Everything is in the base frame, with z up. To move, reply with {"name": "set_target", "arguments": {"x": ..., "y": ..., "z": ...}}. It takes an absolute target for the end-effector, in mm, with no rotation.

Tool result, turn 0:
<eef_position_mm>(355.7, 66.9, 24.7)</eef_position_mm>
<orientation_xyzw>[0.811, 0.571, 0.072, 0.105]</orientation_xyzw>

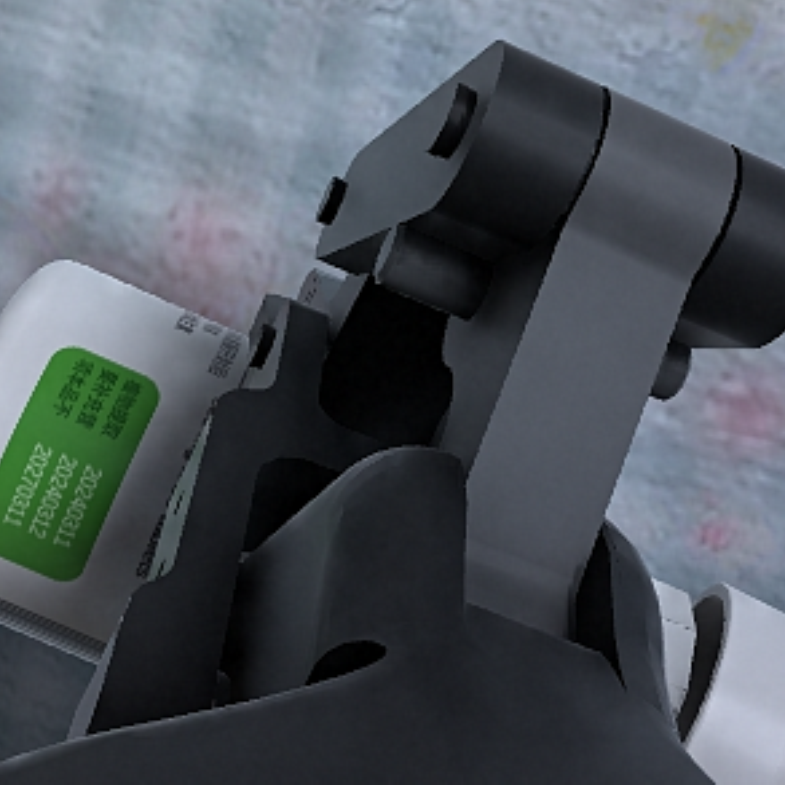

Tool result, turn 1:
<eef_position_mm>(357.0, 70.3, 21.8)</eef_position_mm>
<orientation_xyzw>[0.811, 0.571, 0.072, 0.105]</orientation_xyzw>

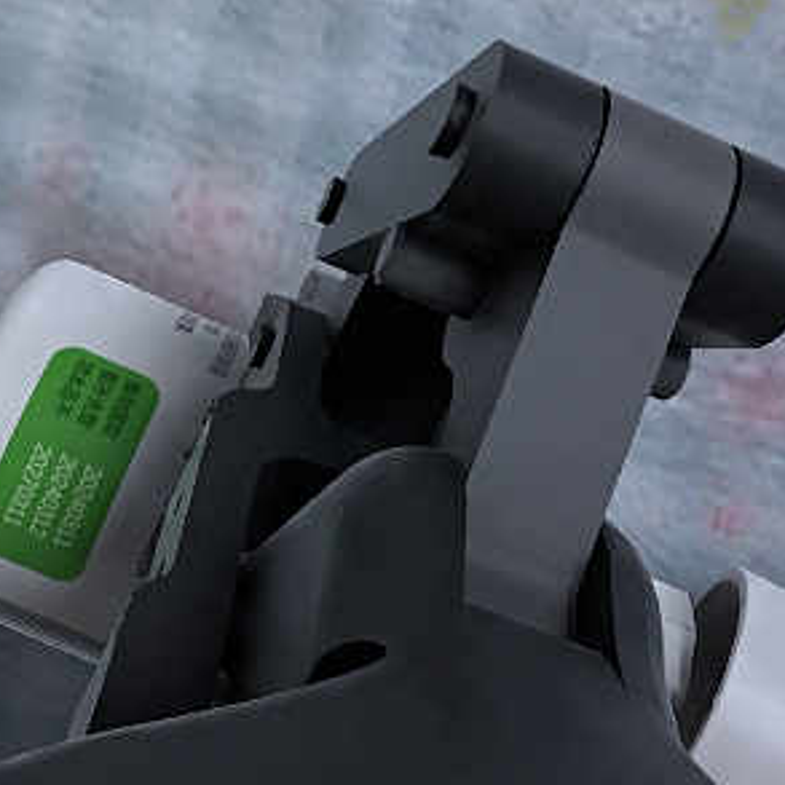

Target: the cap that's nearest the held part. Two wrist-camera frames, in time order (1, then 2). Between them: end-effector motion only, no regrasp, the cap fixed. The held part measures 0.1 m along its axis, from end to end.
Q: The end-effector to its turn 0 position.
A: {"name": "set_target", "arguments": {"x": 355.7, "y": 66.9, "z": 24.7}}
